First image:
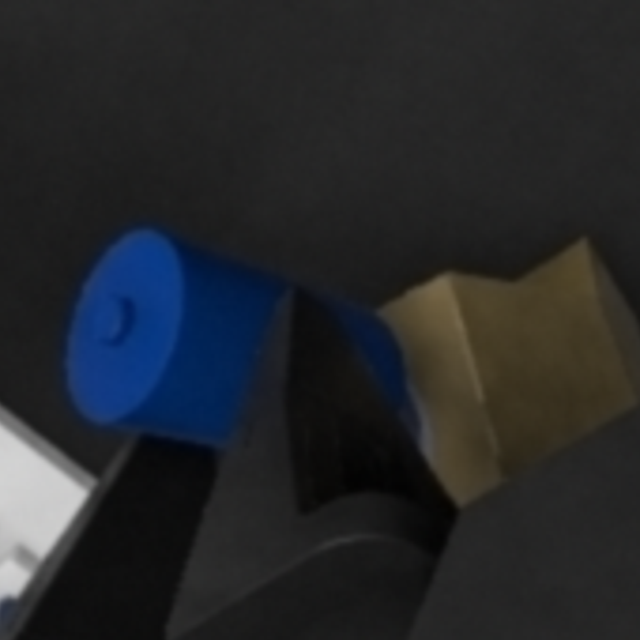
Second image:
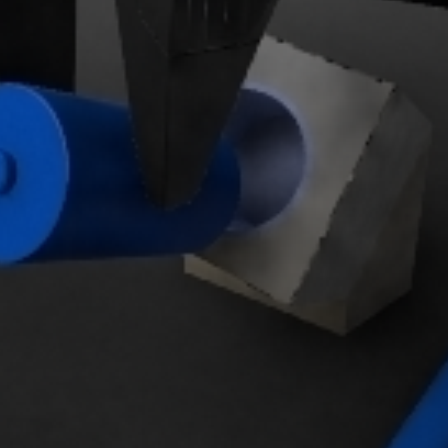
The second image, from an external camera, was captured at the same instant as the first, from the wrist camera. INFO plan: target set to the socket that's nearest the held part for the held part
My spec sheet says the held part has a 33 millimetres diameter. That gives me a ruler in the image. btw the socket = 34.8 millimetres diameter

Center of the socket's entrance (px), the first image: [364, 446]
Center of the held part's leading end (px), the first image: [345, 385]
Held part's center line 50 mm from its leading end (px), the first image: [158, 332]
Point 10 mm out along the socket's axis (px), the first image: [329, 446]
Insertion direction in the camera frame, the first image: [0.78, 0.22, 0.59]
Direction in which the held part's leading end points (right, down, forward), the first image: [0.71, 0.38, 0.60]
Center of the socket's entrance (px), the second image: [236, 159]
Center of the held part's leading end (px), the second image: [183, 185]
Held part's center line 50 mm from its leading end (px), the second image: [34, 175]
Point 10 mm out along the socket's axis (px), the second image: [221, 154]
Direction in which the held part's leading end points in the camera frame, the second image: [0.57, 0.02, 0.82]
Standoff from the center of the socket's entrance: 8.2 mm
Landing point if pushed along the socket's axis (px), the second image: [197, 188]
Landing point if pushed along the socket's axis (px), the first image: [372, 386]
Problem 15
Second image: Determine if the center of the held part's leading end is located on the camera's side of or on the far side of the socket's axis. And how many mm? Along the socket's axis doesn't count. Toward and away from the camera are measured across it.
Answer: Far side, 8.3 mm
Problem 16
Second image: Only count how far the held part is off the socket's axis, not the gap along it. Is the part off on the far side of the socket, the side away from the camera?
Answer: Yes
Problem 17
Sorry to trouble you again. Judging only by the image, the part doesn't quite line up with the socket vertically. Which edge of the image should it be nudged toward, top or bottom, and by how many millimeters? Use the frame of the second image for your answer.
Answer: Top, 9.5 mm
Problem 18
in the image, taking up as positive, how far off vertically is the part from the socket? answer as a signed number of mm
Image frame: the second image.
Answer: -9.5 mm
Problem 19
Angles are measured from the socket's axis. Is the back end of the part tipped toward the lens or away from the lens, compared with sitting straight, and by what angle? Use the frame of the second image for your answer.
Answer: Away from the lens, 8.4°
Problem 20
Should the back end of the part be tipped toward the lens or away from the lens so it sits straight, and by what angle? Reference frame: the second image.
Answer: Toward the lens, 8.4°
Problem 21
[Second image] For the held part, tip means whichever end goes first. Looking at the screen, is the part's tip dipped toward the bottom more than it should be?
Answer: No
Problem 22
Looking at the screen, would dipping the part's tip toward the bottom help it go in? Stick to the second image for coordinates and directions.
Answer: Yes
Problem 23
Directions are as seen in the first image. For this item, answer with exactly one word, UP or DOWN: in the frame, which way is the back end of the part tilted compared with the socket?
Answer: UP
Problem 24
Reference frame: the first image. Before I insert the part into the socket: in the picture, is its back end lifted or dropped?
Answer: Lifted
